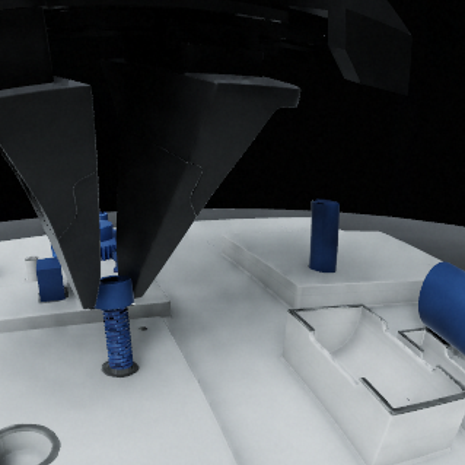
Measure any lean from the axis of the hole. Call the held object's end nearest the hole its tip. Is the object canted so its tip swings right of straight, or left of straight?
Right

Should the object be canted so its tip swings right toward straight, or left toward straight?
Left

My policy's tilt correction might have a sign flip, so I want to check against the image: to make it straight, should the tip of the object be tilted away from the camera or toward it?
The tip should be tilted away from the camera.

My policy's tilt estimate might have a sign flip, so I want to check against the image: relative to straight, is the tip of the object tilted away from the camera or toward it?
The tip is tilted toward the camera.

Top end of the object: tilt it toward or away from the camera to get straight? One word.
toward

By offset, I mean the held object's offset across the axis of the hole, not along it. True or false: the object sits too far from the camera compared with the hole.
False
